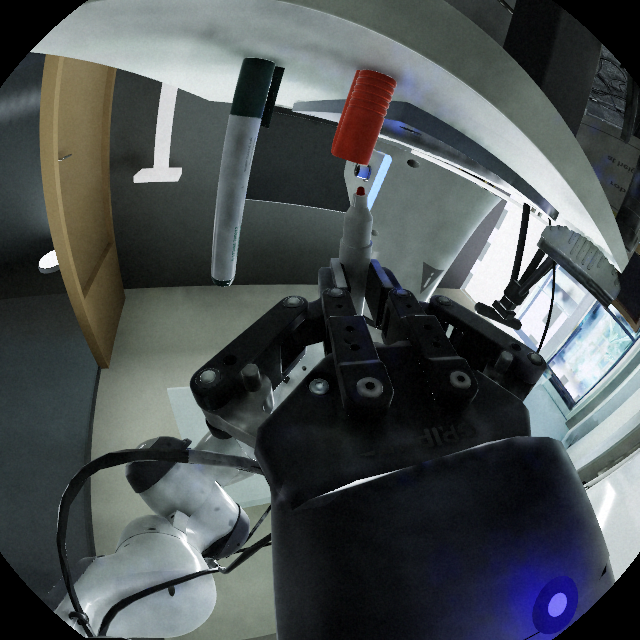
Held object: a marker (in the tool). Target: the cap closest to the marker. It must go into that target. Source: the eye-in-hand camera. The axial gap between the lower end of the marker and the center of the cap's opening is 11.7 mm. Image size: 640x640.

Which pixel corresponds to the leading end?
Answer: (361, 186)
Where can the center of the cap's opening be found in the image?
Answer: (350, 159)
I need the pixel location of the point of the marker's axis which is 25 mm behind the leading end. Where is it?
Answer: (357, 232)
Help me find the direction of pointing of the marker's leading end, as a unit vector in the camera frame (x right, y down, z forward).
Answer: [0.01, -0.72, -0.69]
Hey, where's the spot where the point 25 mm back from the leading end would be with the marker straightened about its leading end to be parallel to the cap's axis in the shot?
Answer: (345, 232)
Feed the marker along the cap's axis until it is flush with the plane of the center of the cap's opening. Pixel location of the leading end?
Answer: (368, 164)
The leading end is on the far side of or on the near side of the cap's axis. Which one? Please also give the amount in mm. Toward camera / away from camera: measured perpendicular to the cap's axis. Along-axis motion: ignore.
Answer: Can't tell exactly from this view: probably between 7.0 mm to the near side and 13.0 mm to the far side. A closer look or another angle would help.
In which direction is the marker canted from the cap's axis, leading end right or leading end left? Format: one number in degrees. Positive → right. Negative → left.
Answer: -13
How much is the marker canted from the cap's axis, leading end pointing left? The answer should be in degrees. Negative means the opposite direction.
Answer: 13
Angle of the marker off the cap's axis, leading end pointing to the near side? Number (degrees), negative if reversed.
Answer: 5
